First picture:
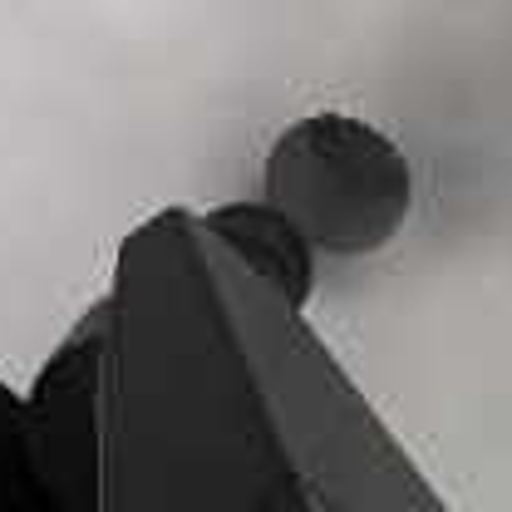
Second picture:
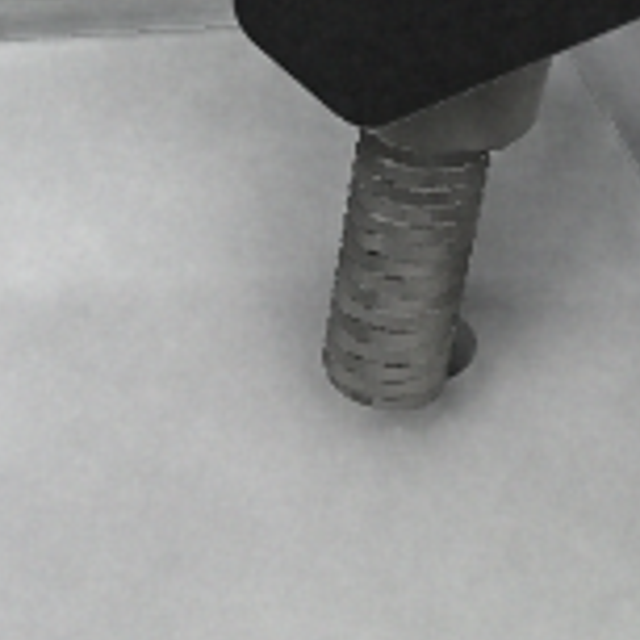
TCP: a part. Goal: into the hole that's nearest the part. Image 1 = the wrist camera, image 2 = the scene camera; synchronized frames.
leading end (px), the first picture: [249, 263]
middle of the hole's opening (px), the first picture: [336, 185]
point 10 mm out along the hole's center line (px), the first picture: [291, 251]
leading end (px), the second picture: [382, 373]
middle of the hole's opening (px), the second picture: [410, 336]
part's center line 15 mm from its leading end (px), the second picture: [418, 176]
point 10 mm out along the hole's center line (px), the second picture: [429, 221]
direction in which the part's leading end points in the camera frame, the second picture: [-0.08, 0.81, 0.58]
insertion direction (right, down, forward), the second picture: [-0.04, 0.75, 0.66]
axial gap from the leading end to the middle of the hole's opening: 2 mm
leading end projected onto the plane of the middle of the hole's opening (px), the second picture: [378, 398]
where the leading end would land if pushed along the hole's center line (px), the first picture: [259, 248]
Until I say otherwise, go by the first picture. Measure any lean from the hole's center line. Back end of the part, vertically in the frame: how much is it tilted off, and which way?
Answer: 5°, up
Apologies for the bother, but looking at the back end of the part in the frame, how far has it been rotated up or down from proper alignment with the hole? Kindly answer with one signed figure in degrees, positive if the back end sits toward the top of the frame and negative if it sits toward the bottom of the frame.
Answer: +5°
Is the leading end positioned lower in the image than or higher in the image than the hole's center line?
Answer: lower
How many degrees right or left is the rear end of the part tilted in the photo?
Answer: 4° right.
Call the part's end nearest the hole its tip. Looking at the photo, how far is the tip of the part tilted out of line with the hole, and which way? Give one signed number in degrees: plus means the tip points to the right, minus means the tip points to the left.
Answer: -4°
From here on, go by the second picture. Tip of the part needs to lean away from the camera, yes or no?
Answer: Yes
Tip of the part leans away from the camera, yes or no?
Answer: No
